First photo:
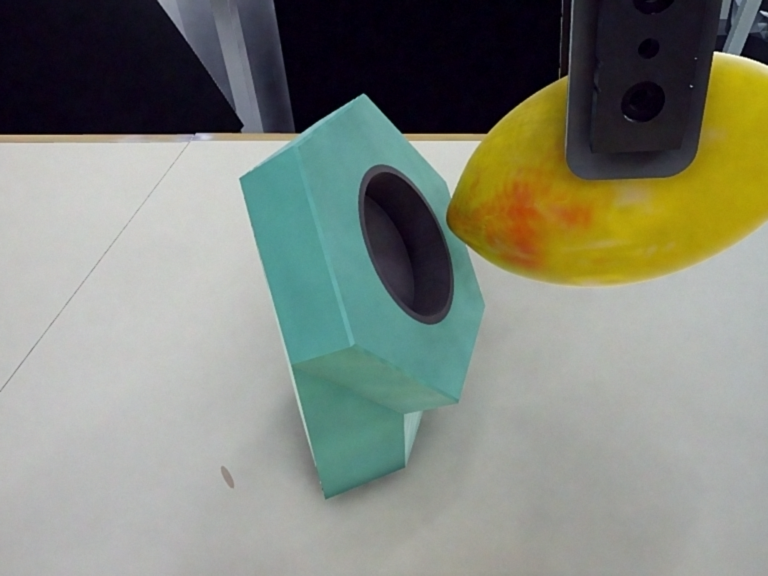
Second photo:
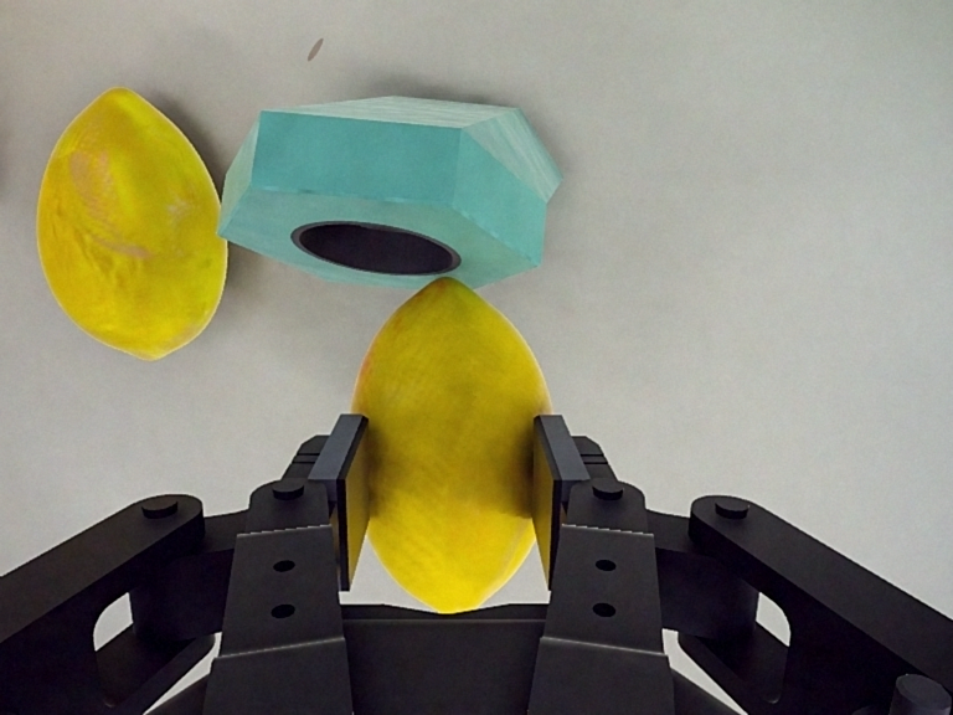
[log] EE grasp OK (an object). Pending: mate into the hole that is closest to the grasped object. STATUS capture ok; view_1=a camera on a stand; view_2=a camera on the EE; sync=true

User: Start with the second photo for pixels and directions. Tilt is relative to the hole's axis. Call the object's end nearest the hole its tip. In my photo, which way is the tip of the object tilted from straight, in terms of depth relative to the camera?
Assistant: Toward the camera

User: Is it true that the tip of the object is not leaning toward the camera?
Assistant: No

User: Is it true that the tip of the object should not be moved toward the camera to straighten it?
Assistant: Yes

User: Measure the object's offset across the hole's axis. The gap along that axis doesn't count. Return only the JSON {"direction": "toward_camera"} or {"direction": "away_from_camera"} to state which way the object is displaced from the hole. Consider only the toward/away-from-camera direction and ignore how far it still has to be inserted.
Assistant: {"direction": "away_from_camera"}

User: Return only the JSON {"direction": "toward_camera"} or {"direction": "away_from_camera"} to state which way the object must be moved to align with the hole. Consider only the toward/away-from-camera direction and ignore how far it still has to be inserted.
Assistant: {"direction": "toward_camera"}

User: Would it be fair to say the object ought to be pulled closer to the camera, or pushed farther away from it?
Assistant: pulled

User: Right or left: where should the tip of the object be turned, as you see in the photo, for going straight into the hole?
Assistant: right

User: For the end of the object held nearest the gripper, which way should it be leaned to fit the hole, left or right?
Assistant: left

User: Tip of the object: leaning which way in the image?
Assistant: Left

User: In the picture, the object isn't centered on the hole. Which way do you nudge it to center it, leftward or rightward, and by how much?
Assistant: Leftward, 16.5 mm

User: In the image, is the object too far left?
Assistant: No
